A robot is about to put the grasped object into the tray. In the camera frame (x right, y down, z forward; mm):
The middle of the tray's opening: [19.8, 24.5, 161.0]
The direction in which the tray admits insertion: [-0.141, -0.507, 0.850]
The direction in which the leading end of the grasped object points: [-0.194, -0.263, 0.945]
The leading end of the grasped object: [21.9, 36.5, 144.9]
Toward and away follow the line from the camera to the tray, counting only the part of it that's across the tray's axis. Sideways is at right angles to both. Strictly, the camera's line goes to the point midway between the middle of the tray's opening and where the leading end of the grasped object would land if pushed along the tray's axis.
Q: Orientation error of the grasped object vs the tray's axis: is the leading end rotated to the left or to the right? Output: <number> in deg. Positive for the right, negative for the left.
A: -8
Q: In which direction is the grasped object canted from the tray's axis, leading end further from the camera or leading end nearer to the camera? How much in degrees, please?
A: 13° further
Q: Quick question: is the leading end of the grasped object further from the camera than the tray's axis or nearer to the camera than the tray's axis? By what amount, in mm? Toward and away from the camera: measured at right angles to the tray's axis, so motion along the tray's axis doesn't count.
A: 1.6 mm further
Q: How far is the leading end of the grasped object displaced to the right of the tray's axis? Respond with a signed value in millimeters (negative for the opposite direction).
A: -1.3
